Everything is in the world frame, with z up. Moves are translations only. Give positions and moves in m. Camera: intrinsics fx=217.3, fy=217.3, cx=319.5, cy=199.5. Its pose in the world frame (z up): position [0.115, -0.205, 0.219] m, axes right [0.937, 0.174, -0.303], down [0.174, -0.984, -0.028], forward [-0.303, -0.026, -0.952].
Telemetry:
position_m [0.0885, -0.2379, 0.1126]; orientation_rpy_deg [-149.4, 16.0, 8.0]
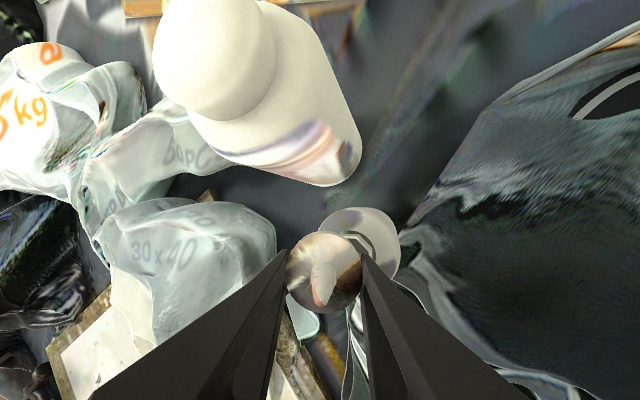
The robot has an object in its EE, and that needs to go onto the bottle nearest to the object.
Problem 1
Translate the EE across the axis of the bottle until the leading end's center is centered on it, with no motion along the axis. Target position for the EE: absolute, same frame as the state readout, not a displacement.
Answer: [0.0961, -0.2389, 0.1126]
